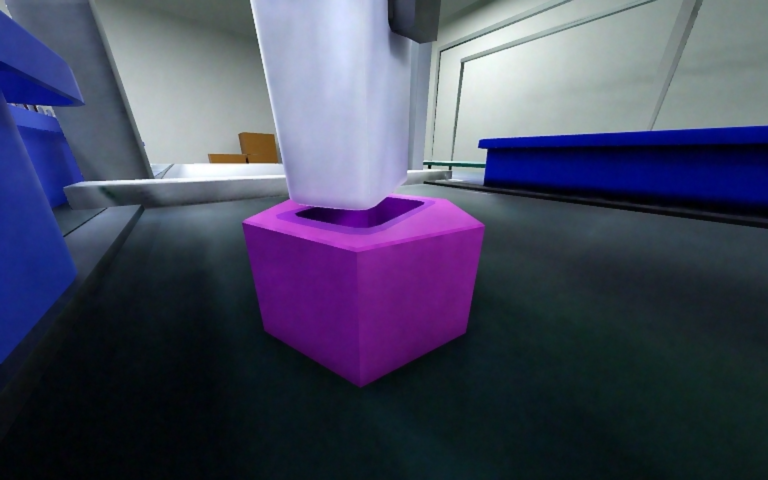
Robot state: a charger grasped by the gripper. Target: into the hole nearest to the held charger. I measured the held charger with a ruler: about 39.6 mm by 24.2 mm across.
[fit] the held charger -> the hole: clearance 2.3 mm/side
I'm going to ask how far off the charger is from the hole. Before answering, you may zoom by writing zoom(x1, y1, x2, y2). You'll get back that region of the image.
zoom(120, 0, 540, 420)
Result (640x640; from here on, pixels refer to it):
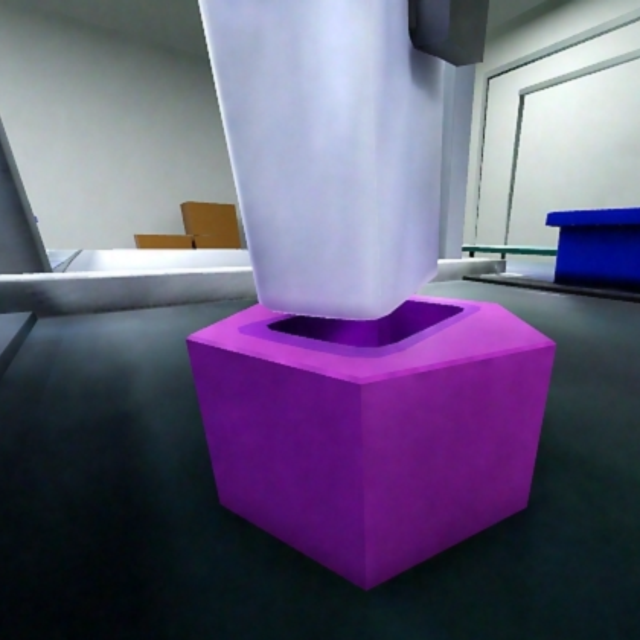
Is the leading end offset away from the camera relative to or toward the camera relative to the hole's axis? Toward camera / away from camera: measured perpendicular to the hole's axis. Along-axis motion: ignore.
Toward
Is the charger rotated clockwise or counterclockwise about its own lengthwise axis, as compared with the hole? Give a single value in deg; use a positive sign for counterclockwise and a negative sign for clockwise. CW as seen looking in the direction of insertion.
11
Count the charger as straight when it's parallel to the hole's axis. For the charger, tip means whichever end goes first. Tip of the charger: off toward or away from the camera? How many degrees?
Away, 5°
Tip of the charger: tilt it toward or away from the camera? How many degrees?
Toward, 5°
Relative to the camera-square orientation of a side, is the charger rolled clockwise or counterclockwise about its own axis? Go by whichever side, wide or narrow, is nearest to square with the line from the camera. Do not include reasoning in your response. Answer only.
Clockwise
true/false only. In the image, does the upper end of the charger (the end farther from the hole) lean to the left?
true
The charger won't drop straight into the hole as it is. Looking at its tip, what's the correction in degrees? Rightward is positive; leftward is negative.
-2°
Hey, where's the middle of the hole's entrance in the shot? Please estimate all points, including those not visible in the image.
(378, 315)
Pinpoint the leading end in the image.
(363, 289)
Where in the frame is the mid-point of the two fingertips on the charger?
(357, 66)
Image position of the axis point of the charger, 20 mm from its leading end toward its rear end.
(356, 179)
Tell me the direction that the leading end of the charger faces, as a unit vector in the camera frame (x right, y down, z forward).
[0.01, 0.90, 0.44]
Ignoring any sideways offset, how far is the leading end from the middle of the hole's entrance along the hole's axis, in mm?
6.4 mm
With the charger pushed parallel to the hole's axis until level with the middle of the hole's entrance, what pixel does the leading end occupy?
(364, 320)
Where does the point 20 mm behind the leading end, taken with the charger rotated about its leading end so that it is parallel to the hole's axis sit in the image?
(361, 180)
